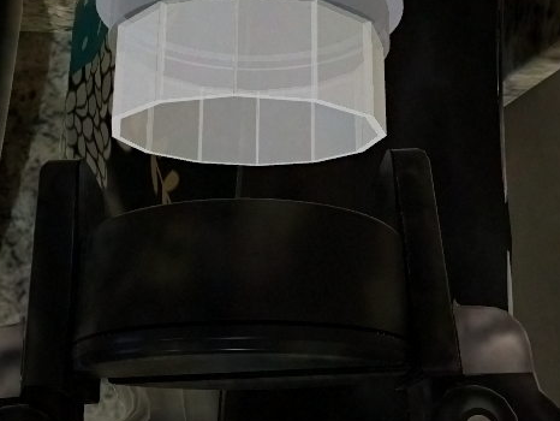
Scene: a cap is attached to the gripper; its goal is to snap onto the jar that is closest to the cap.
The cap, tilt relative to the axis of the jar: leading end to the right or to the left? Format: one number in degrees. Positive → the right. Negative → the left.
-1
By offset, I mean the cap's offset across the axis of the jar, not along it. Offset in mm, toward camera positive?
-3.1 mm
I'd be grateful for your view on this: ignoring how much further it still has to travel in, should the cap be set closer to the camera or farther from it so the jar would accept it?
closer
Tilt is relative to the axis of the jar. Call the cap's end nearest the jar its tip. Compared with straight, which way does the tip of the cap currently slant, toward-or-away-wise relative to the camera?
Away from the camera
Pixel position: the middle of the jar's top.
[248, 136]
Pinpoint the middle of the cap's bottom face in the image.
[243, 248]
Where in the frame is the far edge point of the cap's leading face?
[243, 284]
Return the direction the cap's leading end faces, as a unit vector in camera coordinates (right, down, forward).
[-0.01, -0.91, 0.41]
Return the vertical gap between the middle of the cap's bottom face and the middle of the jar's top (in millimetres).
18.9 mm
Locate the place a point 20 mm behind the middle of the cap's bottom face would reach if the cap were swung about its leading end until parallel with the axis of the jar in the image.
[241, 373]
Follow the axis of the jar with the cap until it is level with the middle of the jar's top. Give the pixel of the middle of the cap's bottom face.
[245, 140]
